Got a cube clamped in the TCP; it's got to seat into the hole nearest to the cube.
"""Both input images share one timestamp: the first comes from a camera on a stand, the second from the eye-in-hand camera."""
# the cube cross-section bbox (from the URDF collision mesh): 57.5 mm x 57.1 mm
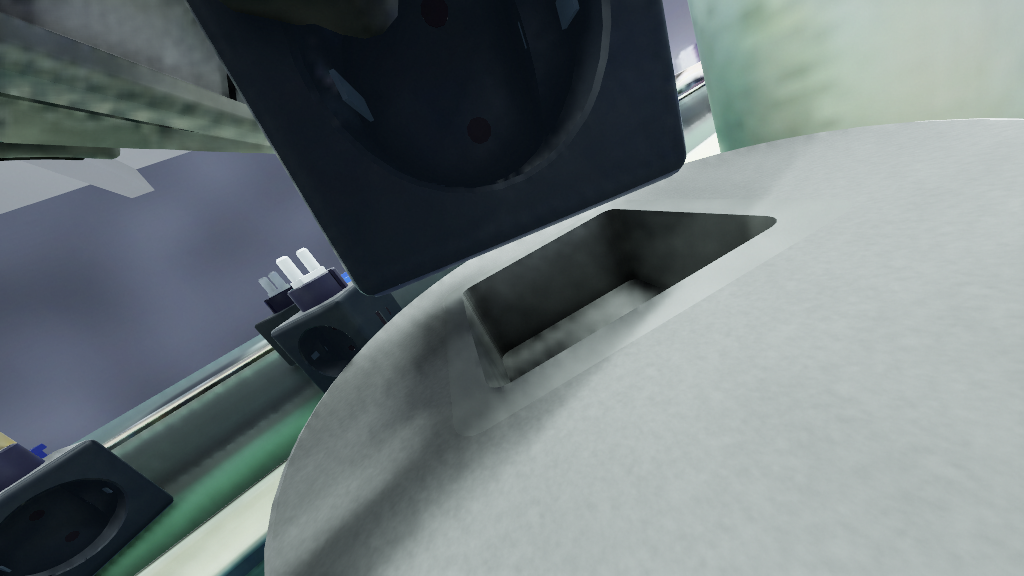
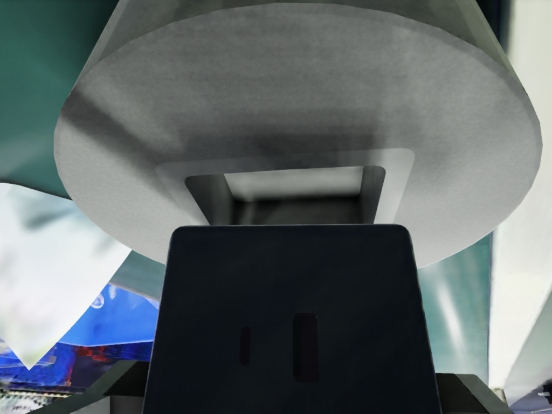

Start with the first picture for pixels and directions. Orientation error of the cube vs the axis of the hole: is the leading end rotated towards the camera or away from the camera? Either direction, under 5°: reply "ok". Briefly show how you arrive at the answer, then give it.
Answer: Leading end at (508, 224)
30 mm back along its center line: (456, 89)
If it were straight, that would be at (443, 94)
The difference has a component of 1.0 px away from the camera
At about 1.3 px/mm, that's 1.0 / 1.3 = 0.8 mm
Its back end leans asin(0.8 / 30) = 2° that way, so its leading end points towards the camera
=> ok

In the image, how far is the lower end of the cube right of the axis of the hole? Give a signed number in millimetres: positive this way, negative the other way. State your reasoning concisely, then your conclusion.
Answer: Leading end at (508, 224), hole at (571, 266)
Gap along the axis ≈ 17.4 mm
Pushed straight in, it lands at (538, 283)
Its miss has a component of 37.2 px left
Scale that way ≈ 3.88 px/mm
Offset = 37.2 / 3.88 = 9.6 mm
=> -9.6

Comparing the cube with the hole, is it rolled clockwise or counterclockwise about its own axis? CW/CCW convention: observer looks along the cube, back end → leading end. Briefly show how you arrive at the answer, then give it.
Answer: Across its leading end, its midline runs from (402, 267) to (610, 181)
Matched to the hole, that would run from (401, 269) to (606, 182)
So it's rolled about 4° clockwise
=> Clockwise

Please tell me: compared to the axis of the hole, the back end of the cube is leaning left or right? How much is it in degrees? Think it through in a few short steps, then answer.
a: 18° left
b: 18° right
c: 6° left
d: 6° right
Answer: Leading end at (508, 224)
30 mm back along its center line: (456, 89)
If it were straight, that would be at (443, 94)
The difference has a component of 14.2 px right
At about 4.82 px/mm, that's 14.2 / 4.82 = 2.9 mm
Its back end leans asin(2.9 / 30) = 6° that way, so its leading end points left
=> d
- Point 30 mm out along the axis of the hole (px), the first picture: (521, 154)
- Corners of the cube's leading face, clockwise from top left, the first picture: (417, 248), (572, 184), (688, 176), (372, 307)
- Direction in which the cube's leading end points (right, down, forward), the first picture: [0.35, 0.87, 0.33]
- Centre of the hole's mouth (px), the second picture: (289, 221)
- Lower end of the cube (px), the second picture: (290, 255)
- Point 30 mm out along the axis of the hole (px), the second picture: (288, 304)
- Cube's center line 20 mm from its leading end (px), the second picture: (290, 322)
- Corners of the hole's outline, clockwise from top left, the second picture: (179, 175), (388, 163), (366, 253), (229, 256)
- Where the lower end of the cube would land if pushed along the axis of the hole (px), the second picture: (290, 207)

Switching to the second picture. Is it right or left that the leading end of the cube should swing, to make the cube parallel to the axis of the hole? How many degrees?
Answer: 1° right
